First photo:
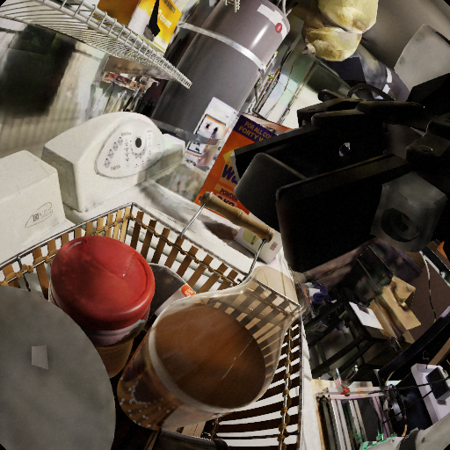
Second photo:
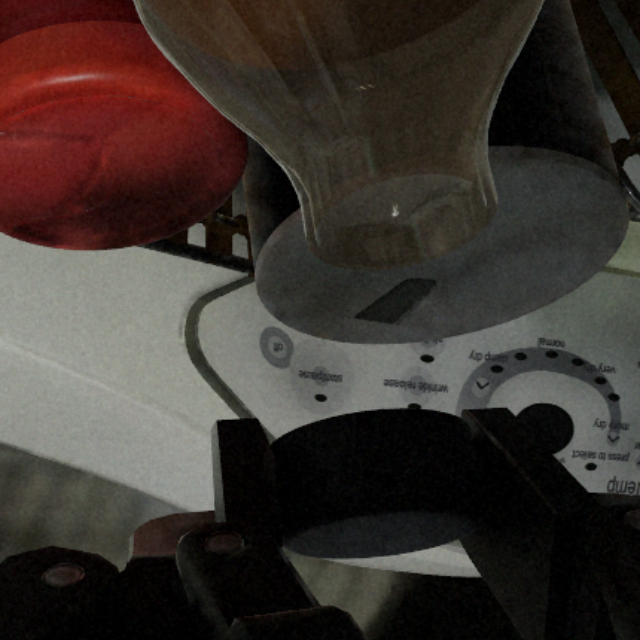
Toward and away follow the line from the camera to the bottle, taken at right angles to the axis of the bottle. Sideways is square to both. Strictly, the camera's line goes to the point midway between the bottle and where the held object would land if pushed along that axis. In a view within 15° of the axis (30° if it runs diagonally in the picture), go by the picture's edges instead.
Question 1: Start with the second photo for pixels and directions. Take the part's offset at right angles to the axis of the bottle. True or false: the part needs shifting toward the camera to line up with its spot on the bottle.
True
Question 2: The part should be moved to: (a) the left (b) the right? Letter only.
b
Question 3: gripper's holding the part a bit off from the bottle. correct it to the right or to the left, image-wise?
to the right
